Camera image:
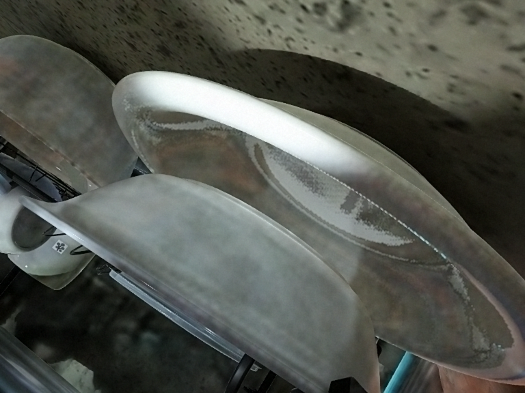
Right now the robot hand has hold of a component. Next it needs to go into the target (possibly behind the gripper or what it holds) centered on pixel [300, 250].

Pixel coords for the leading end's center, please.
(260, 241)
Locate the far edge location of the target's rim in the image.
(277, 275)
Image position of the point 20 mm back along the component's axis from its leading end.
(236, 278)
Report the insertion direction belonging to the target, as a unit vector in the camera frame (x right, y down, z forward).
[0.55, -0.79, 0.28]
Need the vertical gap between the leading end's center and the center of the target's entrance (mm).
9.6
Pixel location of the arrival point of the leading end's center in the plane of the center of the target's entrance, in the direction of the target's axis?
(272, 224)
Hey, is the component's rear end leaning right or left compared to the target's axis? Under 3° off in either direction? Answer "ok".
ok
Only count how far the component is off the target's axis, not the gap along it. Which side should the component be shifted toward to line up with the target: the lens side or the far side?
the far side
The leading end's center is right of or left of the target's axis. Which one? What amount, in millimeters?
17.5 mm left
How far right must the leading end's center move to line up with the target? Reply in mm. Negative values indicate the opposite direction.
17.5
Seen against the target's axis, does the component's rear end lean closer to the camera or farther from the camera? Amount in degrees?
0°
